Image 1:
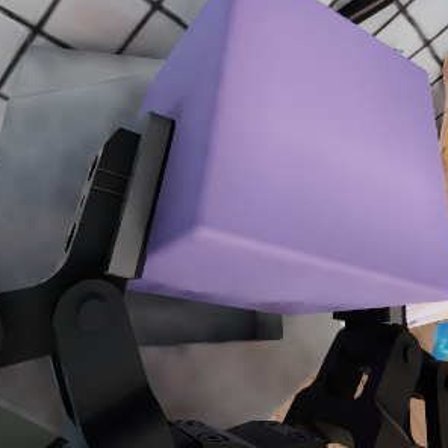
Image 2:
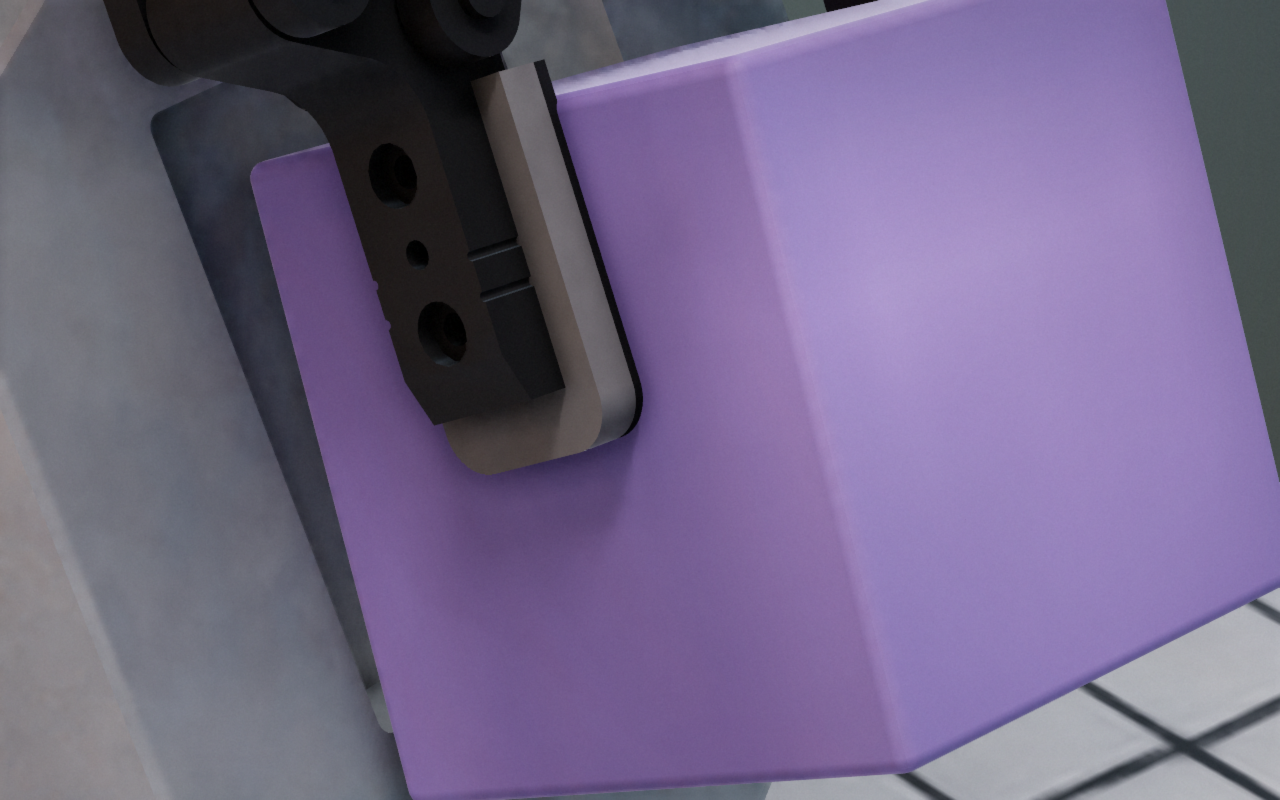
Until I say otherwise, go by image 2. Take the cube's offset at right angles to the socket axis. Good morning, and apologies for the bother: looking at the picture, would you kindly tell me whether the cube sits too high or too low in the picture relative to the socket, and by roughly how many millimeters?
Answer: Too low, by 12.0 mm

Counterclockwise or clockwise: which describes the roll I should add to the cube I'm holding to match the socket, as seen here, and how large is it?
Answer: Counterclockwise, 8°.
